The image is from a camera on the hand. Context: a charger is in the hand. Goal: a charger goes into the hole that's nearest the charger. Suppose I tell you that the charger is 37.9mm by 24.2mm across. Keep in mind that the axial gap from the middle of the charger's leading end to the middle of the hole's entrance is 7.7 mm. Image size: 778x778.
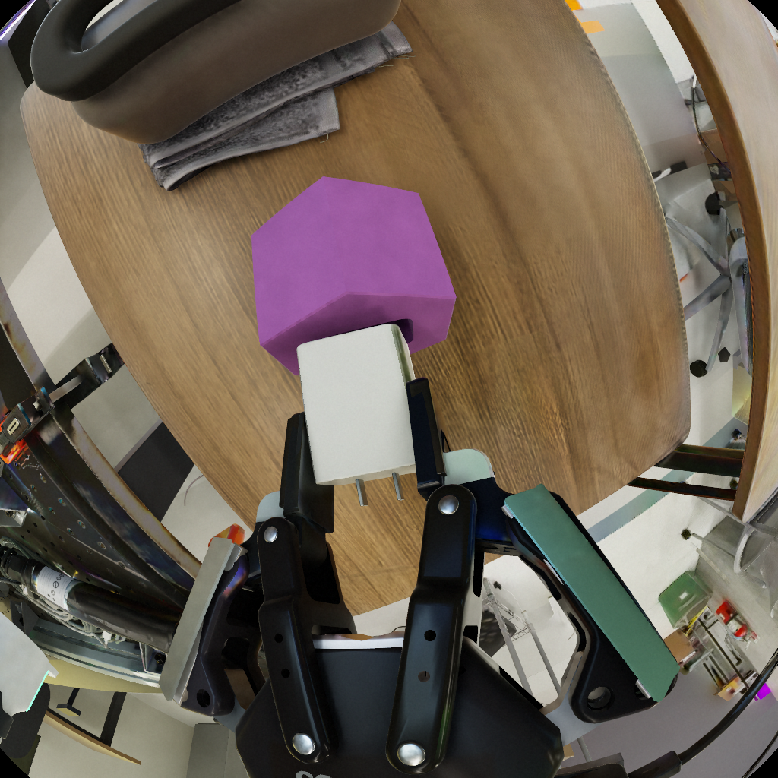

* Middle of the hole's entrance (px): (364, 341)
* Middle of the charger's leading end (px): (353, 345)
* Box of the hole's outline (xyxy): [306, 315, 413, 363]
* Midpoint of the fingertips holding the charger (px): (368, 410)
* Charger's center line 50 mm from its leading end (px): (377, 481)
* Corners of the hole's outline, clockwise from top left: (306, 342), (413, 315), (413, 342), (323, 363)
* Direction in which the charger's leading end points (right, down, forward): [-0.18, -0.92, 0.33]
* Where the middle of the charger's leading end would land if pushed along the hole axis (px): (349, 327)

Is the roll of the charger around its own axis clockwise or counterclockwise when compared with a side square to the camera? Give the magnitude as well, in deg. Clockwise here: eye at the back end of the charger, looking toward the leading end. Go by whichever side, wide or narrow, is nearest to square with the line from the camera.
Counterclockwise, 11.8°

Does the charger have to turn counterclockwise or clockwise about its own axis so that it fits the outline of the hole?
Clockwise

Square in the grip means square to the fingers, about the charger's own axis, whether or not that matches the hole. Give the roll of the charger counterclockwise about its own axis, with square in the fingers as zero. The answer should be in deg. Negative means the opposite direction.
-6.4

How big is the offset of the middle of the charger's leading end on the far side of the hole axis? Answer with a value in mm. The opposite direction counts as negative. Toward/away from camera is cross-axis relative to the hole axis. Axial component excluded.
-18

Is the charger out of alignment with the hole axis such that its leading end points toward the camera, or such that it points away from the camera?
Away

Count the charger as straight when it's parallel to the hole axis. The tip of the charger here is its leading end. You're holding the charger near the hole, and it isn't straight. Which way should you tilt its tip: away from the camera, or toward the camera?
toward
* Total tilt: 6.3°
